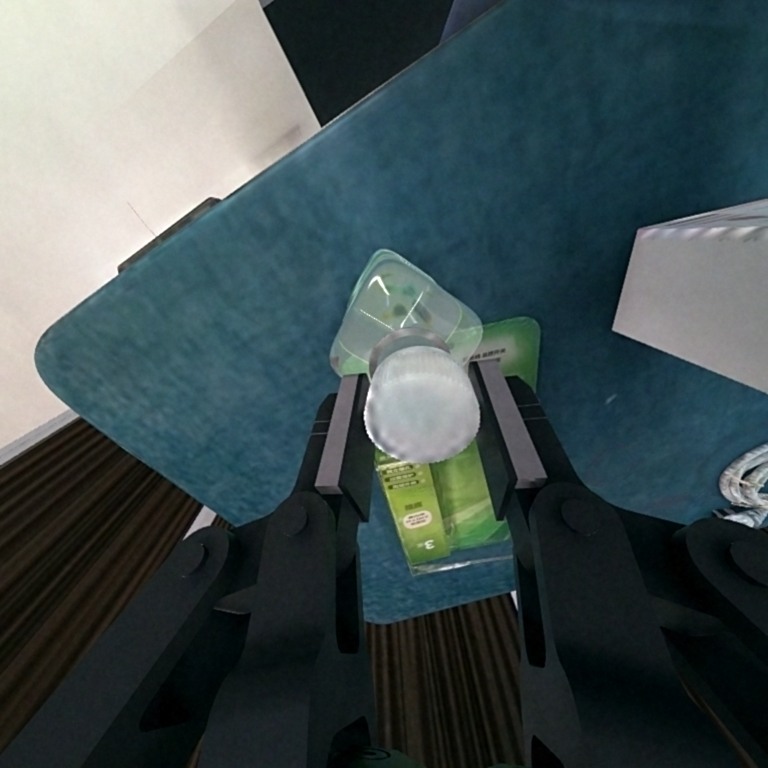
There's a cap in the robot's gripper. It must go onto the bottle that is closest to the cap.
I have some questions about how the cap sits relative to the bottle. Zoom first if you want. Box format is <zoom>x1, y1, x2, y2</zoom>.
<zoom>290, 280, 490, 480</zoom>
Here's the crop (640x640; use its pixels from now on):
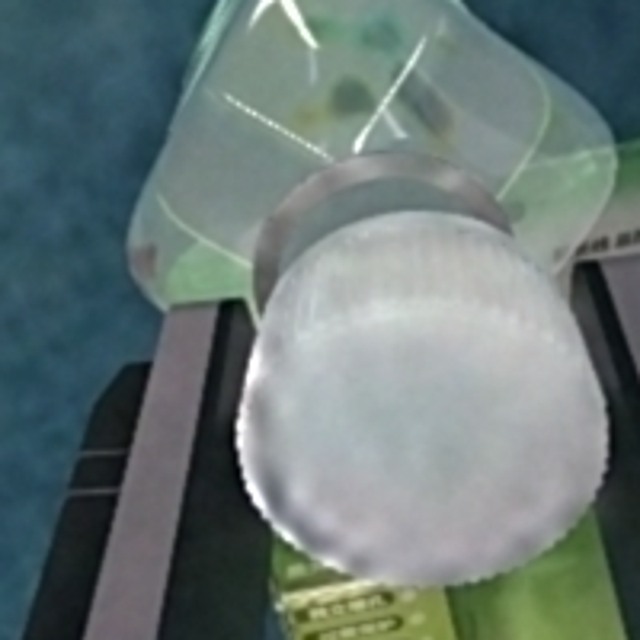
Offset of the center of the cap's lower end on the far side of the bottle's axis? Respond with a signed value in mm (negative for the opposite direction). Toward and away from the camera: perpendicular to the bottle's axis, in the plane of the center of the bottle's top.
0
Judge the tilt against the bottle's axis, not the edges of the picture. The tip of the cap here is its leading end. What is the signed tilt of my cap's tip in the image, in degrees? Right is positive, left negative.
7°
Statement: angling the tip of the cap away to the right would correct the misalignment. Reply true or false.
false
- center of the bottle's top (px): (385, 282)
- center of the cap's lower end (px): (413, 354)
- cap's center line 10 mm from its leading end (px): (416, 411)
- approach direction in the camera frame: [-0.03, -0.50, 0.87]
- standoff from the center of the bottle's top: 16 mm
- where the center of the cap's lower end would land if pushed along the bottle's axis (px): (393, 283)
